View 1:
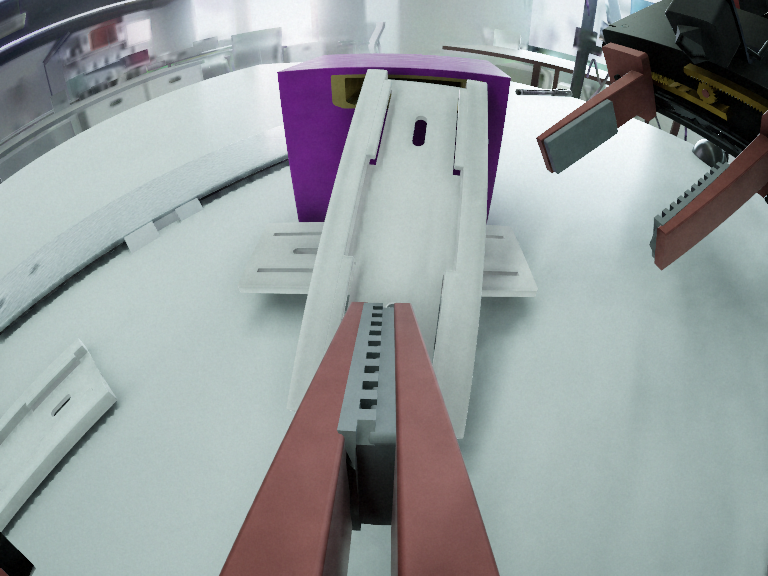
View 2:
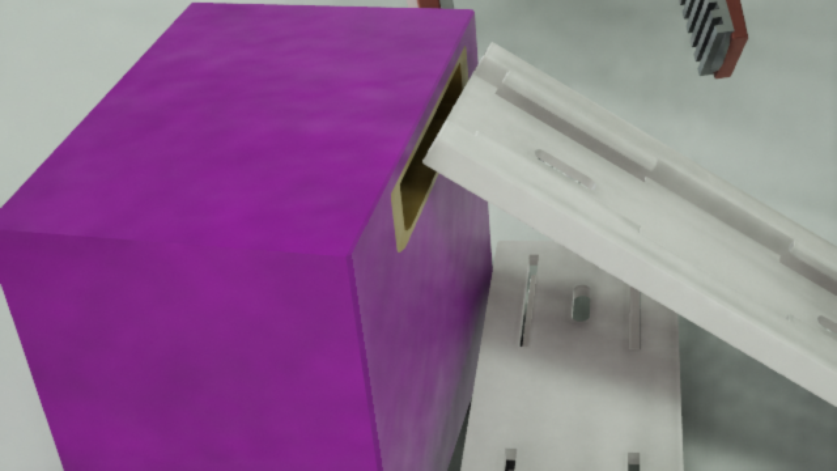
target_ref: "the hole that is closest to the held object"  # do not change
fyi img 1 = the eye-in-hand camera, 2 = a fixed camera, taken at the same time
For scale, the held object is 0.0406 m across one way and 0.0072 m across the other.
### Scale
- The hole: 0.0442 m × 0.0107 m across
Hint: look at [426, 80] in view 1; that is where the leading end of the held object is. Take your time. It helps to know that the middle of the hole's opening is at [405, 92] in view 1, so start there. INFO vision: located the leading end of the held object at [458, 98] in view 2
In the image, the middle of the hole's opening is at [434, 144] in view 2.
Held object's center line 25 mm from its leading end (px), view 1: [419, 131]
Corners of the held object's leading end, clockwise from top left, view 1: [367, 68], [487, 82], [483, 95], [368, 82]
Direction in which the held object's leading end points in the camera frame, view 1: [0.16, -0.95, 0.25]
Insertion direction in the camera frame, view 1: [0.14, -0.69, 0.71]
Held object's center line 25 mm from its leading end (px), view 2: [576, 168]
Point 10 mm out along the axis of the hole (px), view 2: [489, 147]
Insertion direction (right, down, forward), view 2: [-0.96, -0.07, 0.26]
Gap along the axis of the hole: 3.1 mm
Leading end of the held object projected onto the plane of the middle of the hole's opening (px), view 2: [441, 98]
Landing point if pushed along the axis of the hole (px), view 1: [427, 78]
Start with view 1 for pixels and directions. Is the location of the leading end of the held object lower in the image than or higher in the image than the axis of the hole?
Higher
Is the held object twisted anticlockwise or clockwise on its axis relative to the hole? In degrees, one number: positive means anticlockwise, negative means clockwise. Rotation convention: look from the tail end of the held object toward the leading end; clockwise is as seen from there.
-3
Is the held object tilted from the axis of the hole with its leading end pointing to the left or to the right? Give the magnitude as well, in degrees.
Right, 2°
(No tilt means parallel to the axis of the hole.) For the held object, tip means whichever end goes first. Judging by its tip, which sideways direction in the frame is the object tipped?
Right
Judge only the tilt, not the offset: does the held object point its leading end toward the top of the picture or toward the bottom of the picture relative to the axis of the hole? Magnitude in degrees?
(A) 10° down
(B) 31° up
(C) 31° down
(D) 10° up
B
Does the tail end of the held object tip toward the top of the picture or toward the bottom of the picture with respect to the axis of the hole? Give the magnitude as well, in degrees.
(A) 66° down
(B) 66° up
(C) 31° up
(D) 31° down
D
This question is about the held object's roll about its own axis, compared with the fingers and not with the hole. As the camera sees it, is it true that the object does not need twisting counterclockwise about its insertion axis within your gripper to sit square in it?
Yes
